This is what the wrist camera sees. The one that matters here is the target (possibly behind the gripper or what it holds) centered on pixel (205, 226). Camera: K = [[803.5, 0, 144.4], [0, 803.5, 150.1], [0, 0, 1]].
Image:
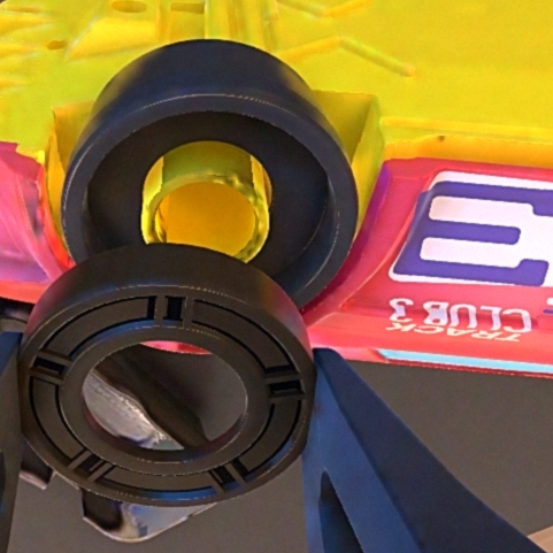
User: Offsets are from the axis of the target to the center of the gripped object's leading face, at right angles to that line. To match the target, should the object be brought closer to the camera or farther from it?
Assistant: Closer
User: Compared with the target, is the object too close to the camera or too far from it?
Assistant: Too far
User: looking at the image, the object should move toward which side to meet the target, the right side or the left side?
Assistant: the right side
